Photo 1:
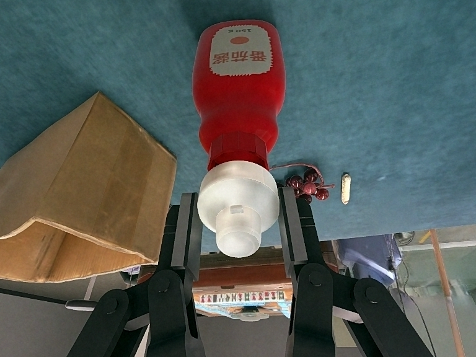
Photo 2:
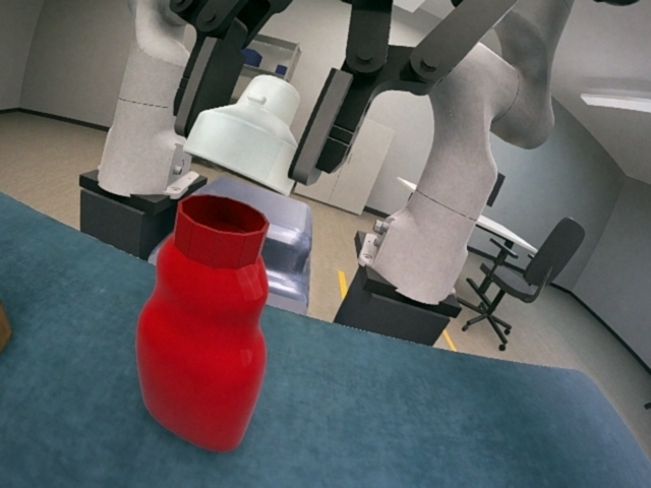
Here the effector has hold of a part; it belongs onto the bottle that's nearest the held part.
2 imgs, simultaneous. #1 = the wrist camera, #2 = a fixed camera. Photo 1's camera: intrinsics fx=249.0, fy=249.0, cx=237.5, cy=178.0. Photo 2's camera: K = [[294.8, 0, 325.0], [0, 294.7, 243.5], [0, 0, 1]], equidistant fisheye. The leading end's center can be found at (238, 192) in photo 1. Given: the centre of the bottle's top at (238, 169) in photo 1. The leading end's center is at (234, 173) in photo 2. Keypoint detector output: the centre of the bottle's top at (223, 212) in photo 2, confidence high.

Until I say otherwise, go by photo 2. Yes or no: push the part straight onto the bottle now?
No. Tilt the part's rear end 9 degrees to the left and 16 degrees toward the viewer, pivoting on its leading end. Then guide it straight on.
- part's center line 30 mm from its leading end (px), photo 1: (238, 235)
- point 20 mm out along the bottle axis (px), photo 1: (237, 199)
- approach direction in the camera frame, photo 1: [0.01, -0.82, 0.57]
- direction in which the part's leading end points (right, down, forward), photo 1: [0.00, -0.60, 0.80]
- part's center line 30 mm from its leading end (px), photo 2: (271, 100)
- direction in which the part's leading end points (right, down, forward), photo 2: [-0.41, 0.91, 0.06]
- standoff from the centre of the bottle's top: 15.3 mm
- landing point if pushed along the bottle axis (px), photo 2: (224, 212)
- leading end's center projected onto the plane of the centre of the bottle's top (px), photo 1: (238, 169)
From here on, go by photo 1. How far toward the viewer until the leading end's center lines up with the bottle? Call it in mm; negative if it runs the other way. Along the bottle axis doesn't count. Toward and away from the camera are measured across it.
0.0
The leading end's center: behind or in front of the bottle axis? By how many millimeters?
0.0 mm
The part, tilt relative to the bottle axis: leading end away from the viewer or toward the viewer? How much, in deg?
away, 18 degrees
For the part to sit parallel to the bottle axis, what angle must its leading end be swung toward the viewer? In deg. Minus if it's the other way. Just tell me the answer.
18
